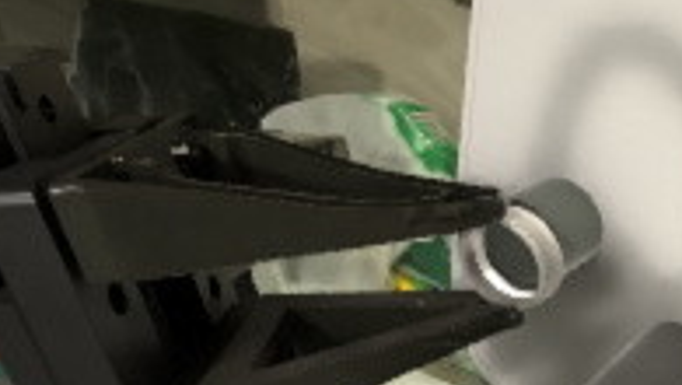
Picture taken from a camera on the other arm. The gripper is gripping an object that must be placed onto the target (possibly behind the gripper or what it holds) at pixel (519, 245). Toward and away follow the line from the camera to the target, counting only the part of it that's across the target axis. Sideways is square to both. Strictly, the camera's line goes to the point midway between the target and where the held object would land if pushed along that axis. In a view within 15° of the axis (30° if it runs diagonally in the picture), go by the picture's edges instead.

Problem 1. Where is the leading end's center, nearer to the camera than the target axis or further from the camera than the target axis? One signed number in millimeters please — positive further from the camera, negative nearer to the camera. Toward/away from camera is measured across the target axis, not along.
-4.4

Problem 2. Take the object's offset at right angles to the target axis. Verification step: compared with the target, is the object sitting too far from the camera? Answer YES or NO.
NO

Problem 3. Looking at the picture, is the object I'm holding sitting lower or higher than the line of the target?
lower

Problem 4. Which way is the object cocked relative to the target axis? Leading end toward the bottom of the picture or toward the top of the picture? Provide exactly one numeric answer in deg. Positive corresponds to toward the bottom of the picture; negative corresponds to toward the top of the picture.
1.2
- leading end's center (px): (520, 253)
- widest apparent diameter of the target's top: 101 px
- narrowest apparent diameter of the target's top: 73 px
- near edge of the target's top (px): (552, 226)
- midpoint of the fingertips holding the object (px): (515, 258)
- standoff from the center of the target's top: 6.2 mm
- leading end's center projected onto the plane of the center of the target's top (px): (534, 245)
